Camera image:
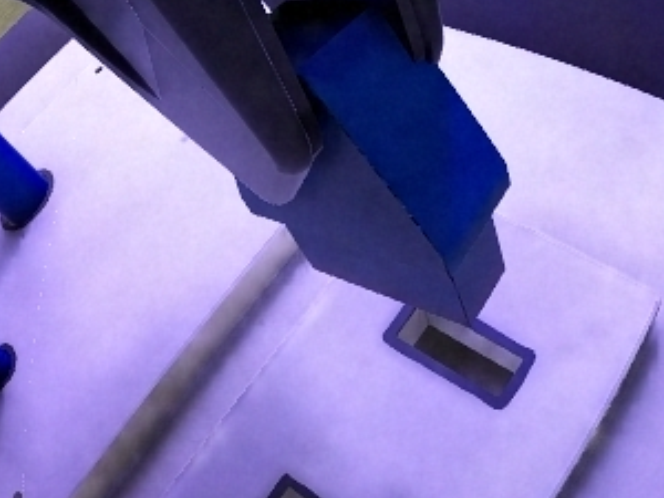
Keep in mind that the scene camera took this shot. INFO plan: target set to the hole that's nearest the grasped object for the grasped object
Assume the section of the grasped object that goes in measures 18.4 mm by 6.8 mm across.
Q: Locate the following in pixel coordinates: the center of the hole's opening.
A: [458, 346]
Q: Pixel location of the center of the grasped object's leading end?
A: [403, 268]
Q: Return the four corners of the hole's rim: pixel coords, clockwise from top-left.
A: [421, 299], [525, 357], [498, 398], [394, 335]
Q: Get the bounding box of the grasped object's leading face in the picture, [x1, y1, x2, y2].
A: [312, 222, 506, 328]
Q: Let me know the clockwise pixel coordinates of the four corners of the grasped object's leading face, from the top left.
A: [350, 222], [506, 268], [470, 328], [312, 268]
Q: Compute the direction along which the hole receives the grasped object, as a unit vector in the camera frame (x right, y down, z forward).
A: [0.22, 0.50, 0.84]
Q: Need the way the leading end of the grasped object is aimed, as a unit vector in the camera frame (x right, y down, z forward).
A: [0.32, 0.64, 0.70]
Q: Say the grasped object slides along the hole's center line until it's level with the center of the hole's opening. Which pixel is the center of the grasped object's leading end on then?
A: [442, 377]
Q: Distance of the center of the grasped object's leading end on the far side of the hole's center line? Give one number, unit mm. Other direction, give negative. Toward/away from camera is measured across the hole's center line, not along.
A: -4.1
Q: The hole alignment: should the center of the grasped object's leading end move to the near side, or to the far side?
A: far side
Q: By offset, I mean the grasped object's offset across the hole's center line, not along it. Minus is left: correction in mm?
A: 3.6 mm
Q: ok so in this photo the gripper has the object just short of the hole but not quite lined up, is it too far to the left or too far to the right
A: too far to the left
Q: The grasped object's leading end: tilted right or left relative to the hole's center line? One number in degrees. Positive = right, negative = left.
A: 4
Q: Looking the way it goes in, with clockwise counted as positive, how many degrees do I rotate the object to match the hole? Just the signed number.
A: +5
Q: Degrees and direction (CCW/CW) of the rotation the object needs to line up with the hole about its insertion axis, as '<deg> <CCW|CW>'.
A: 5 CW
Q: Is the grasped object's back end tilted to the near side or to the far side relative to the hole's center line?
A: far side
